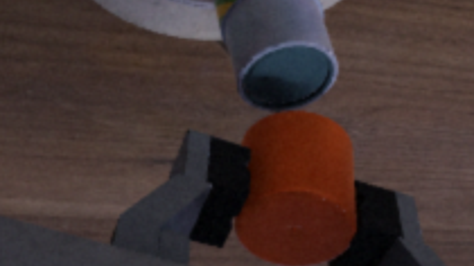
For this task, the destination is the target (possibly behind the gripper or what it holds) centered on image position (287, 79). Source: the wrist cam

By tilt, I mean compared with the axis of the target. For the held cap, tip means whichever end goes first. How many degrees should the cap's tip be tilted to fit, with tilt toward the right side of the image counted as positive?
-12°

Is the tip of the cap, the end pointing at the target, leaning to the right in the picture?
Yes

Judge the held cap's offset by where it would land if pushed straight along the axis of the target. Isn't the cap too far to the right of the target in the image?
No

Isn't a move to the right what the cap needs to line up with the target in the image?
Yes

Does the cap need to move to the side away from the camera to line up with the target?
No

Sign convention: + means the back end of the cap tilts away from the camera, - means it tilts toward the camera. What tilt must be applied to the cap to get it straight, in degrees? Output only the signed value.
+10

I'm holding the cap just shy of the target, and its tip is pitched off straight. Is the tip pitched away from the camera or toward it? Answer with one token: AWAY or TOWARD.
AWAY
